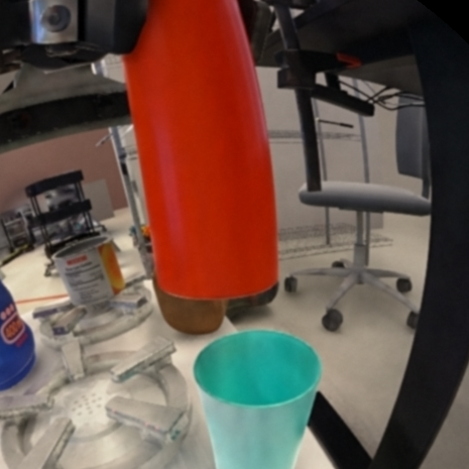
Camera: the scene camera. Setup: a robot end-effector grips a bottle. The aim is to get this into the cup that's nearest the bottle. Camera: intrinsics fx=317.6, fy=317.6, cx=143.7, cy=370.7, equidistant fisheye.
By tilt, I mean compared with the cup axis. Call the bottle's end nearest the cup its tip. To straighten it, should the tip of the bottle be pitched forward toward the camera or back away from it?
The tip should be pitched back away from the camera.
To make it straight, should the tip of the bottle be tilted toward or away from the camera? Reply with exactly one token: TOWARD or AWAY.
AWAY
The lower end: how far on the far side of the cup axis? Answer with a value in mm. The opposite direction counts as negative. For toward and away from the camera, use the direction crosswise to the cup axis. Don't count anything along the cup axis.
-7.8
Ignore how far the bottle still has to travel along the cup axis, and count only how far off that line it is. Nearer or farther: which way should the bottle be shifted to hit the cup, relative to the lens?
Farther
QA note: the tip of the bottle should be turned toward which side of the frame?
Right
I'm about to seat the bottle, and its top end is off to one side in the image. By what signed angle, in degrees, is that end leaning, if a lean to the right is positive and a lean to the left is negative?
3°
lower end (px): (218, 279)
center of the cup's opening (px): (257, 362)
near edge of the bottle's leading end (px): (216, 301)
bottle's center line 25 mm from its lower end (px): (210, 194)
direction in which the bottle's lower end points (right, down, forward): [0.16, 0.83, 0.53]
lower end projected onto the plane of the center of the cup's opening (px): (228, 376)
